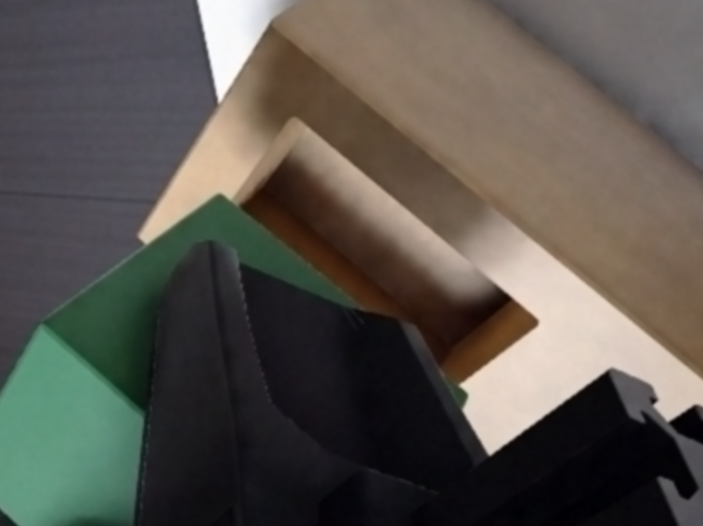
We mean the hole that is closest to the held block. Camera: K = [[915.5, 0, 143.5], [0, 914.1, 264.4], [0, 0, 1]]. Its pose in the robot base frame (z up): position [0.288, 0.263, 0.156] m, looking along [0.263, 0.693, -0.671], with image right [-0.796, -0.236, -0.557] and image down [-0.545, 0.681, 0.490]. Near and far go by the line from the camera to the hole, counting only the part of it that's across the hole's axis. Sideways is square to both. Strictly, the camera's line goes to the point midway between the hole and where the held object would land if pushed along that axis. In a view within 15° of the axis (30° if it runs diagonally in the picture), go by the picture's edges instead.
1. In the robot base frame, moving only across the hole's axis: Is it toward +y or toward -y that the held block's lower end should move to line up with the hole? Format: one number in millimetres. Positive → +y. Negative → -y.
4.6

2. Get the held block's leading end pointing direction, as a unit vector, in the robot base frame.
[0.01, 0.16, -0.99]

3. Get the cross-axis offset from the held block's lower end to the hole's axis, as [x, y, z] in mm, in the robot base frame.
[-0.1, 4.6, 0.0]

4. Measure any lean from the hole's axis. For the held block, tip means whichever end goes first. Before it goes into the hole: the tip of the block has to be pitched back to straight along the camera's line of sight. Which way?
Toward the lens

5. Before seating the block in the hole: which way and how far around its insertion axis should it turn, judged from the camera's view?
clockwise 2.7°

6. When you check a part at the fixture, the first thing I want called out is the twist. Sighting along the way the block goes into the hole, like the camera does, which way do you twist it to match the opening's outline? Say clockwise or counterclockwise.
clockwise

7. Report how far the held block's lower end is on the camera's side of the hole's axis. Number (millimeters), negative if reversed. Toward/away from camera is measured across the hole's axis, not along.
4.5

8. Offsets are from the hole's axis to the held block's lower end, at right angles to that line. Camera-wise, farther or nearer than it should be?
Nearer

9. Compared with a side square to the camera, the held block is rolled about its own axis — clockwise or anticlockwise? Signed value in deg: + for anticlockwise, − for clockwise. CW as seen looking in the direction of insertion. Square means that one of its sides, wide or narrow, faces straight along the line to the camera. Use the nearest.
-0.3
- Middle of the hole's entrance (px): (352, 279)
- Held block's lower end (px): (286, 353)
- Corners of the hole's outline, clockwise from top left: (292, 114), (542, 322), (405, 425), (199, 244)
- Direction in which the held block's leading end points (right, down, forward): [0.50, -0.38, 0.78]
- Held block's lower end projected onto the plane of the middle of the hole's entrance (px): (364, 258)
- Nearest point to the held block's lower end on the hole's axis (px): (275, 375)
